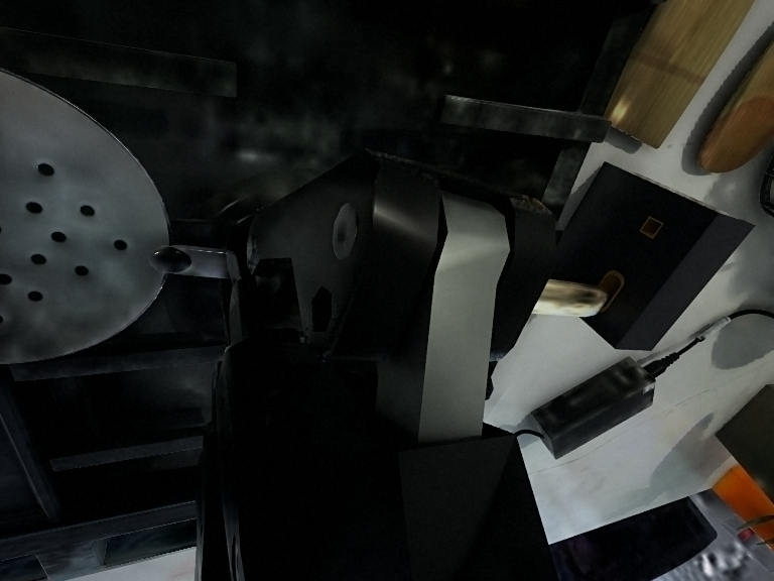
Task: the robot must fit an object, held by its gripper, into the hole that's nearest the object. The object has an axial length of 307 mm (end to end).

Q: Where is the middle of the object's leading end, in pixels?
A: (599, 302)
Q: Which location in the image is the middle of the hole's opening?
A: (606, 291)
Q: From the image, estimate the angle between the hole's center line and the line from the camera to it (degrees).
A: 35
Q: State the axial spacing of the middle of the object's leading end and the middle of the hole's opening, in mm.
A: 1
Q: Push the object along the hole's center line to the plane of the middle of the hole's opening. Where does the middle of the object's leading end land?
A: (600, 302)
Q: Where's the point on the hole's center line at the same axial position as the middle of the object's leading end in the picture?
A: (605, 291)
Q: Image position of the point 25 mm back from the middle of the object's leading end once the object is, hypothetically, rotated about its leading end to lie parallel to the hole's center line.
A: (569, 298)
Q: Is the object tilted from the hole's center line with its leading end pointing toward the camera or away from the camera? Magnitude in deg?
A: 3° away
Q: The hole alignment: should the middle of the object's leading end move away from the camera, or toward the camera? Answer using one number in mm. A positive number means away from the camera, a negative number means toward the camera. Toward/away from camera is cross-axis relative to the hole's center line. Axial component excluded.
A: -3
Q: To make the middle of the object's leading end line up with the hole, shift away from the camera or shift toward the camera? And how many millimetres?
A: 3 mm toward
